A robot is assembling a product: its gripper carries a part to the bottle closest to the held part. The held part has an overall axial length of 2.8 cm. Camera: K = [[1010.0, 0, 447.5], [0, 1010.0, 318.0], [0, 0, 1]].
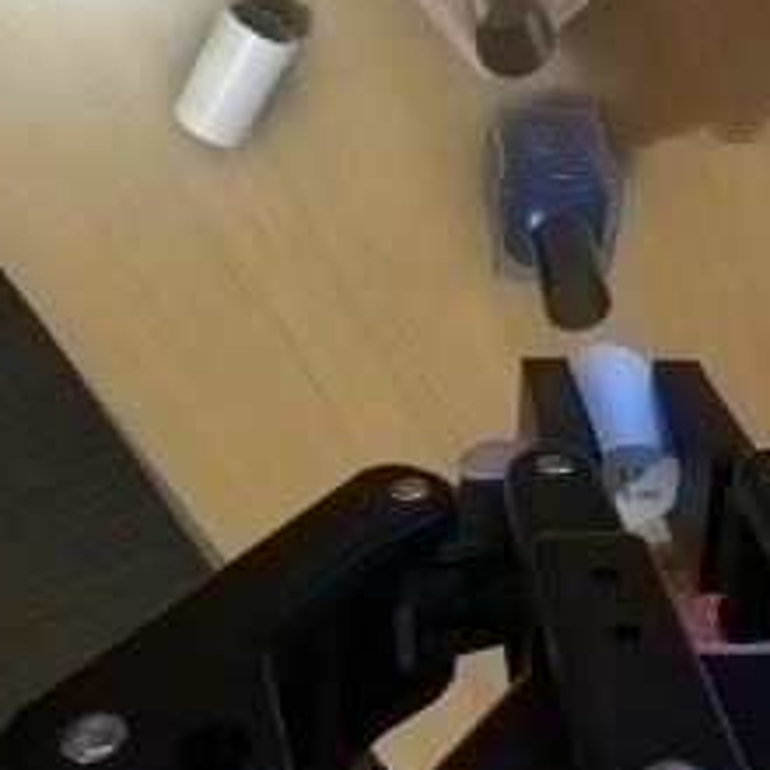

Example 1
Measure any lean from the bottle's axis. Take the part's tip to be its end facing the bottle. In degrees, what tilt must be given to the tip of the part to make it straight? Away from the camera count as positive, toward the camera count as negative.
-5°
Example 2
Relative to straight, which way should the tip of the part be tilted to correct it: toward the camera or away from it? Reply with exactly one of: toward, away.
toward
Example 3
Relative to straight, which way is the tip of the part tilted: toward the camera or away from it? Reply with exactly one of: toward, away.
away
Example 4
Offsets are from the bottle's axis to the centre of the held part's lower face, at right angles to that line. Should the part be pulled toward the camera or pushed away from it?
pulled
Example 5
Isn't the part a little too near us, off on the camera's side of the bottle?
No
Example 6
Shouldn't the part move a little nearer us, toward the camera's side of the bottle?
Yes
